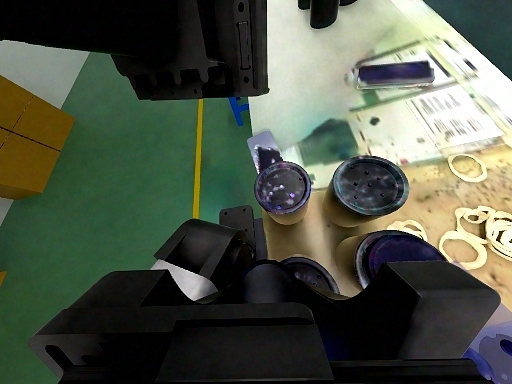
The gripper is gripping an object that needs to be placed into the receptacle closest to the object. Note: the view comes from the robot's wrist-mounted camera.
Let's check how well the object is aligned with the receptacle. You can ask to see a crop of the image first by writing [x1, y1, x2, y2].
[180, 184, 380, 384]
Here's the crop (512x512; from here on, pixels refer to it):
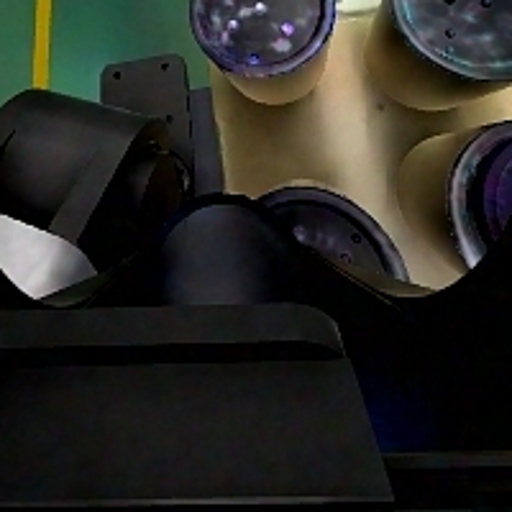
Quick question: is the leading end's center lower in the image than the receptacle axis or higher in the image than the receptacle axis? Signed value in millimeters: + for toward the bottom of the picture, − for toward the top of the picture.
-5.0
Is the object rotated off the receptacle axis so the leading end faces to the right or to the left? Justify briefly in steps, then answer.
Leading end at (225, 275)
10 mm back along its center line: (226, 281)
If it were straight, that would be at (219, 282)
The difference has a component of 6.2 px to the right
At about 2.76 px/mm, that's 6.2 / 2.76 = 2.2 mm
Its back end leans asin(2.2 / 10) = 13° that way, so its leading end points to the left
So: left
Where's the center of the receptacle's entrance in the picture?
(310, 289)
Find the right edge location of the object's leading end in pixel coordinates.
(302, 276)
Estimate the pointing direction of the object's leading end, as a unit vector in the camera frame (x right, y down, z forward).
[0.04, 0.37, 0.93]
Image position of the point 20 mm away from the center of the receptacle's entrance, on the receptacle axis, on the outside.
(310, 306)
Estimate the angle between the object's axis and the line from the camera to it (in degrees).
12
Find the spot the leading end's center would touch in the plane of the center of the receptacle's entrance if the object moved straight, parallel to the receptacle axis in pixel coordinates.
(229, 268)
